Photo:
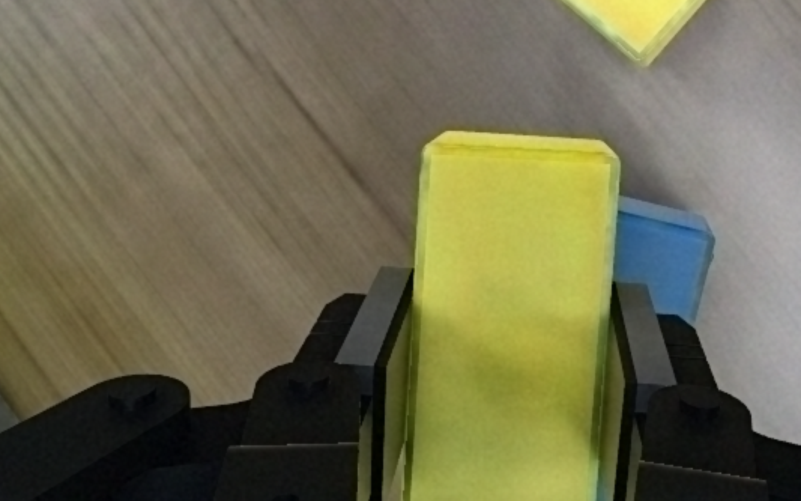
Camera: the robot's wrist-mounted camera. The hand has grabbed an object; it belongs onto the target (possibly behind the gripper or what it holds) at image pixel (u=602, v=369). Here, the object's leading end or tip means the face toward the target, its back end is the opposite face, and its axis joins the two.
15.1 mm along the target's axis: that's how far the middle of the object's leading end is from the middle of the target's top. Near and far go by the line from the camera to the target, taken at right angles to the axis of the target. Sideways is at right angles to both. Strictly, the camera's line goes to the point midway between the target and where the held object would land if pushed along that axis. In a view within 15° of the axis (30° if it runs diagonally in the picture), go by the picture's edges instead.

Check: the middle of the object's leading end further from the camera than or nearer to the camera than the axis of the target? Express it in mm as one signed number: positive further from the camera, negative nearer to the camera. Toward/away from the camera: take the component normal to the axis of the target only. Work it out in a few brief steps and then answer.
Leading end at x=512, y=307, target at x=602, y=369
Gap along the axis ≈ 15.1 mm
Pushed straight on, it lands at x=525, y=290
Its miss has a component of 37.3 px nearer to the camera
Scale that way ≈ 5.12 px/mm
Offset = 37.3 / 5.12 = 7.3 mm
=> -7.3
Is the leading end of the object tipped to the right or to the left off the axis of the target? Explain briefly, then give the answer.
Leading end at x=512, y=307
20 mm back along its center line: x=510, y=339
If it were straight, that would be at x=491, y=335
The difference has a component of 18.3 px to the right
At about 6.42 px/mm, that's 18.3 / 6.42 = 2.9 mm
Its back end leans asin(2.9 / 20) = 8° that way, so its leading end points to the left
=> left
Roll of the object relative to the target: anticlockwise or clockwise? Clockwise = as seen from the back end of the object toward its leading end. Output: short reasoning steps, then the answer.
Across its leading end, its midline runs from x=429, y=302 to x=595, y=313
Matched to the target, that would run from x=431, y=290 to x=593, y=325
So it's rolled about 9° anticlockwise
=> anticlockwise
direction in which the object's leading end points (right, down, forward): [-0.01, -0.07, 1.00]
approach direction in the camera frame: [0.13, -0.04, 0.99]
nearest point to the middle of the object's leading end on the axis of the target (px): x=596, y=393
